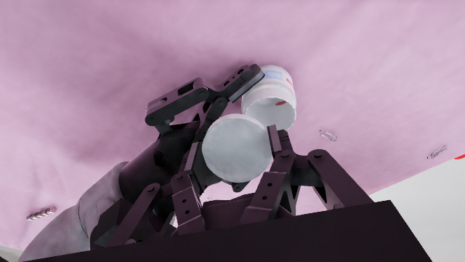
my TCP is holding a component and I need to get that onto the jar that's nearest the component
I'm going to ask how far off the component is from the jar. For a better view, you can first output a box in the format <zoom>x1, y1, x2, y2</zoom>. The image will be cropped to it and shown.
<zoom>120, 30, 330, 240</zoom>
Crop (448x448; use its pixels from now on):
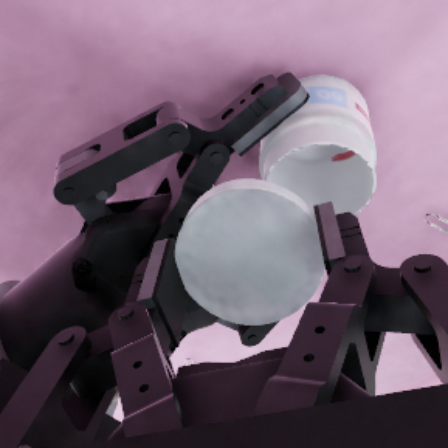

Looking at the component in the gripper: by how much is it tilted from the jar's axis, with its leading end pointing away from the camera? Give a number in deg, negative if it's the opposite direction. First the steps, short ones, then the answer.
Leading end at [251, 245]
10 mm back along its center line: [249, 256]
If it were straight, that would be at [250, 266]
The difference has a component of 7.3 px nearer to the camera
At about 1.78 px/mm, that's 7.3 / 1.78 = 4.1 mm
Its back end leans asin(4.1 / 10) = 24° that way, so its leading end points further from the camera
Answer: 24

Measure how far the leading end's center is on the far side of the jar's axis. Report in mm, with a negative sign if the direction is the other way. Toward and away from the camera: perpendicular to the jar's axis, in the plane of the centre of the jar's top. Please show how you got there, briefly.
Leading end at [251, 245], jar at [318, 187]
Gap along the axis ≈ 26.6 mm
Pushed straight on, it lands at [253, 198]
Its miss has a component of 9.9 px further from the camera
Scale that way ≈ 1.8 px/mm
Offset = 9.9 / 1.8 = 5.5 mm
Answer: 5.5

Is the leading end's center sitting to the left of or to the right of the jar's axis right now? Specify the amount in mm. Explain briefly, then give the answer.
Leading end at [251, 245], jar at [318, 187]
Gap along the axis ≈ 26.6 mm
Pushed straight on, it lands at [253, 198]
Its miss has a component of 65.3 px to the left
Scale that way ≈ 2.45 px/mm
Offset = 65.3 / 2.45 = 26.7 mm
Answer: Left, 26.7 mm
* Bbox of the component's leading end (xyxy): [180, 177, 322, 308]
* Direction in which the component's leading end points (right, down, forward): [0.09, -0.35, 0.93]
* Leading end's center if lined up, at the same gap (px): [322, 235]
